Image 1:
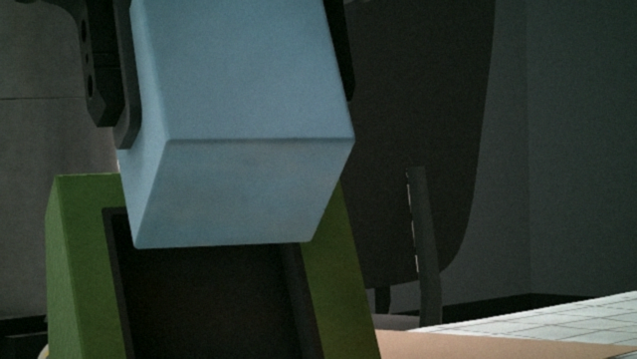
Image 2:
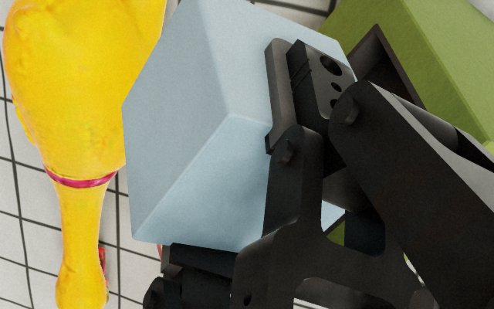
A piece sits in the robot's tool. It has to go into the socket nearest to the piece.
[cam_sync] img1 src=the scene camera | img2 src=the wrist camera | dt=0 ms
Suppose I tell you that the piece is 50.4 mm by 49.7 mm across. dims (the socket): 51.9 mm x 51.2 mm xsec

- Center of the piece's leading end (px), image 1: (207, 168)
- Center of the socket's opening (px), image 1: (213, 289)
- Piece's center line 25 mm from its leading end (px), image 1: (225, 116)
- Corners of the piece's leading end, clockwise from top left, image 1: (104, 95), (276, 91), (312, 243), (132, 252)
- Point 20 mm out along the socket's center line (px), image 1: (227, 254)
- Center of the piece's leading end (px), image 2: (314, 152)
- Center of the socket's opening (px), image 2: (351, 128)
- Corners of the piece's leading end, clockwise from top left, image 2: (339, 37), (402, 165), (288, 268), (251, 142)
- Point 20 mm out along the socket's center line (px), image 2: (307, 113)
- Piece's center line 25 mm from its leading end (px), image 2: (245, 132)
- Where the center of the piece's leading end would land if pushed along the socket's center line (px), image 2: (379, 172)
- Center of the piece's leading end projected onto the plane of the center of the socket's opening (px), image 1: (188, 220)

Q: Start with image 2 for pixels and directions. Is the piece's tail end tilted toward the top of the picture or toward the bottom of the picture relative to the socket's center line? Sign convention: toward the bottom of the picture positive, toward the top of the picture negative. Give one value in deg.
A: 1

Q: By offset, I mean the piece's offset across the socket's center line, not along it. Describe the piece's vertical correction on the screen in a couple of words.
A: Move it up

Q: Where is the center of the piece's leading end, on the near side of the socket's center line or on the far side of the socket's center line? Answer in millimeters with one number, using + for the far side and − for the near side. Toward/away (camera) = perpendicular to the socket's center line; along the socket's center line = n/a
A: -20.0

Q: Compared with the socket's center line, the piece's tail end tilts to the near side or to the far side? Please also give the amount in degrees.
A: 1 deg to the near side
